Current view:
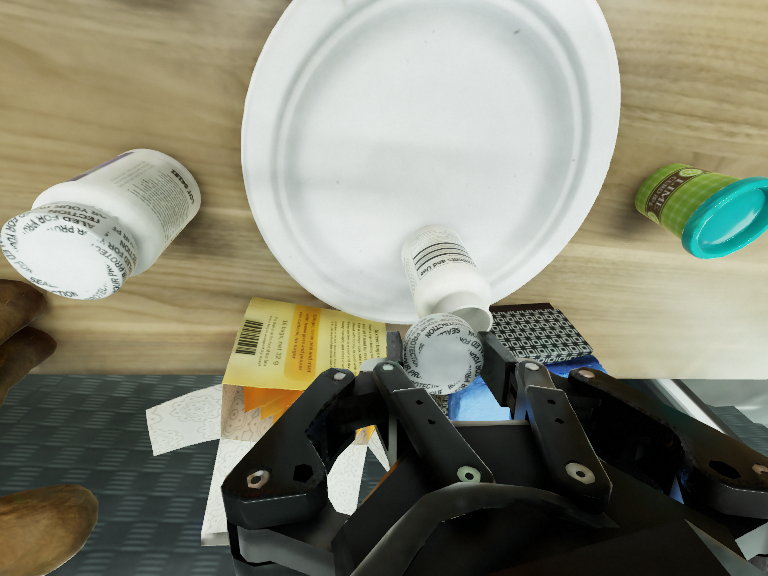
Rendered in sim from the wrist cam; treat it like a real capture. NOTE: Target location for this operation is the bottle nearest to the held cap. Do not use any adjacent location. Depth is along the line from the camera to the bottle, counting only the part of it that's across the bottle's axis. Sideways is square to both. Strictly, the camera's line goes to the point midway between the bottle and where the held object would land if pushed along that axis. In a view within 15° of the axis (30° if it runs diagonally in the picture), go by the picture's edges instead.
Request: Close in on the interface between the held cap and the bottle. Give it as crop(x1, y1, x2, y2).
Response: crop(360, 250, 570, 460)
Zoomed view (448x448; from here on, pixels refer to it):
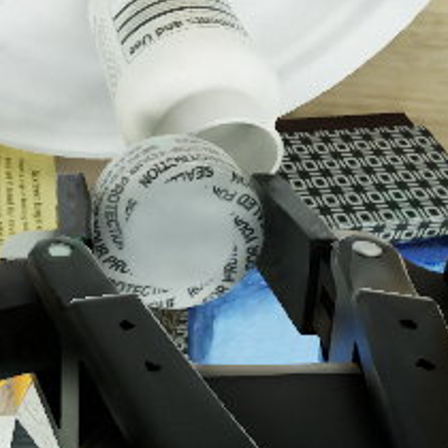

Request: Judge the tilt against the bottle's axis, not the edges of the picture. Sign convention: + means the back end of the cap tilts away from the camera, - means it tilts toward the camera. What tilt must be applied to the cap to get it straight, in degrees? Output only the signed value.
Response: +20

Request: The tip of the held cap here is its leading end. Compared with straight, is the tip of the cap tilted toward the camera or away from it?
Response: The tip is tilted 20° away from the camera.
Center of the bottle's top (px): (223, 164)
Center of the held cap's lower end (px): (168, 202)
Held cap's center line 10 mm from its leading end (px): (175, 223)
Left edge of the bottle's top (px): (164, 185)
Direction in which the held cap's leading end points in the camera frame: [0.00, -0.32, 0.95]
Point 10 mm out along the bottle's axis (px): (236, 193)
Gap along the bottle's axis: 6.6 mm
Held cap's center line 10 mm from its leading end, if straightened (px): (179, 233)
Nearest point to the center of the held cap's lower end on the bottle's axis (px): (231, 183)
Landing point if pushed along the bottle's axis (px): (162, 183)
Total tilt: 20°
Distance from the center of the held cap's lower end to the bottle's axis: 16.2 mm
